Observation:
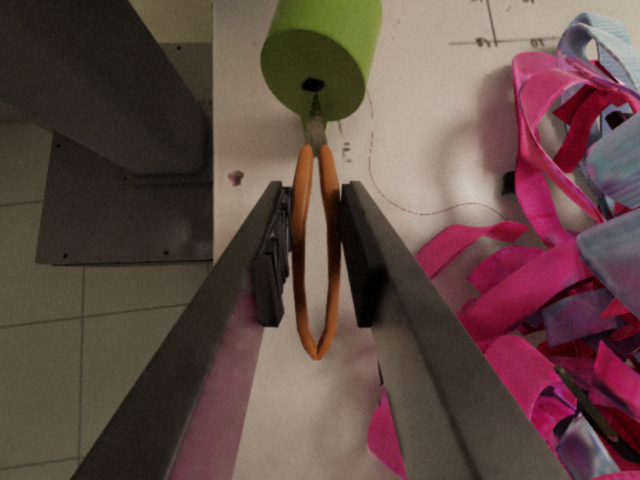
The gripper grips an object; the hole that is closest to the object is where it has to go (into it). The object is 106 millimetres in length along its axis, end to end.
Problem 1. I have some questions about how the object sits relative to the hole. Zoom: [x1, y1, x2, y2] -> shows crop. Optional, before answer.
[260, 70, 360, 170]
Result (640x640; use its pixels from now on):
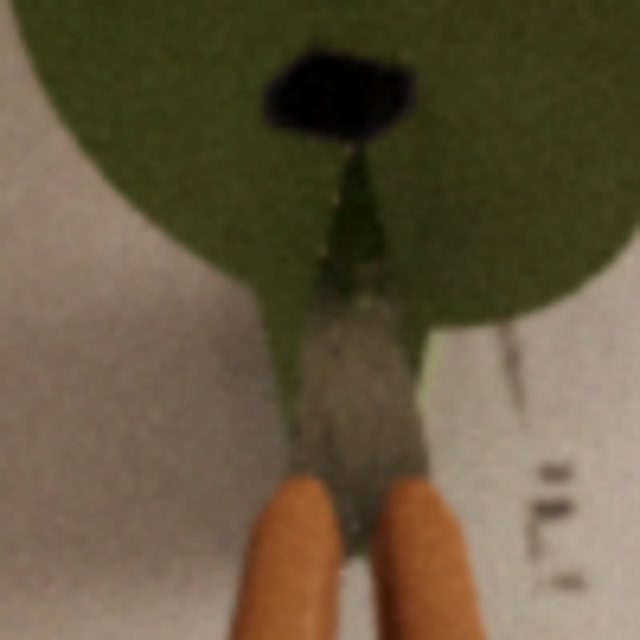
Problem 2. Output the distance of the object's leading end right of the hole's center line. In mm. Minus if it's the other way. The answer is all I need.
1.5
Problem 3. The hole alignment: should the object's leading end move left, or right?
Left
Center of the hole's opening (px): (337, 98)
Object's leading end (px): (354, 127)
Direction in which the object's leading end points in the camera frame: [-0.01, -0.99, 0.14]
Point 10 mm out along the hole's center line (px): (299, 231)
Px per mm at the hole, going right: 15.7
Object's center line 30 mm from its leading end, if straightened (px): (237, 540)
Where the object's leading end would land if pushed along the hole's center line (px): (360, 105)
